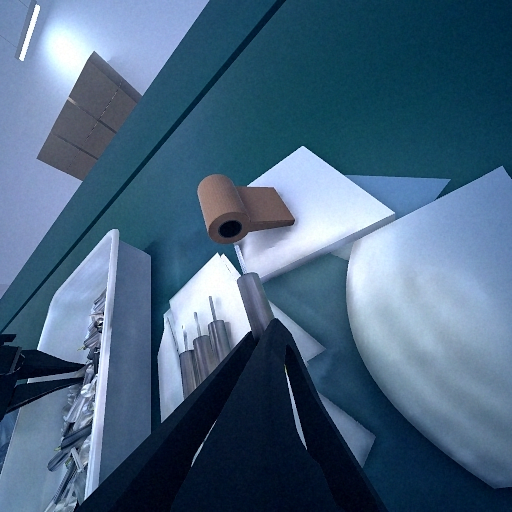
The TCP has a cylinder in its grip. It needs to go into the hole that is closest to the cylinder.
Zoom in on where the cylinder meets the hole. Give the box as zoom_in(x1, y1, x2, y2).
zoom_in(170, 200, 300, 330)
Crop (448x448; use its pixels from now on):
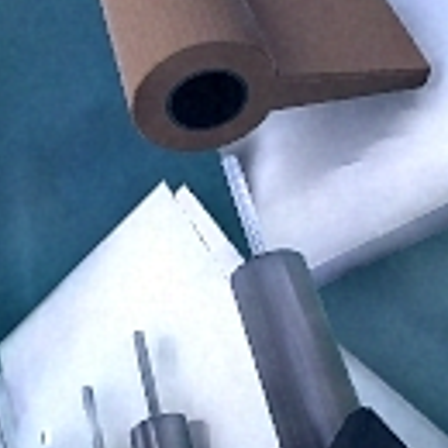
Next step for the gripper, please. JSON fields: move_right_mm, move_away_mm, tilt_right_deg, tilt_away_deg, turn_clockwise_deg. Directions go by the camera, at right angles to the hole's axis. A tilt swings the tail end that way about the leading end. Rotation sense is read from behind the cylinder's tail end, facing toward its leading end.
{"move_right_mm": 0.0, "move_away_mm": -2.2, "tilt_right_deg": 1, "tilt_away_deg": -2, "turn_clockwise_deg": 0}
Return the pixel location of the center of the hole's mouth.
(208, 101)
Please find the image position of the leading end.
(229, 159)
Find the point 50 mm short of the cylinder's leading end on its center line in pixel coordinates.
(308, 390)
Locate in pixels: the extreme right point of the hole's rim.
(243, 89)
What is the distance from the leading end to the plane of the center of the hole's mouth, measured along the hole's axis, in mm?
15.2 mm
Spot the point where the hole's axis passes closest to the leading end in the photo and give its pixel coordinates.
(226, 153)
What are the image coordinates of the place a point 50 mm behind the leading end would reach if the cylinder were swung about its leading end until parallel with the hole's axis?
(311, 386)
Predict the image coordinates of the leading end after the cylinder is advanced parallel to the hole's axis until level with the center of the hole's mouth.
(210, 107)
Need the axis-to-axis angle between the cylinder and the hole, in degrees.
2°
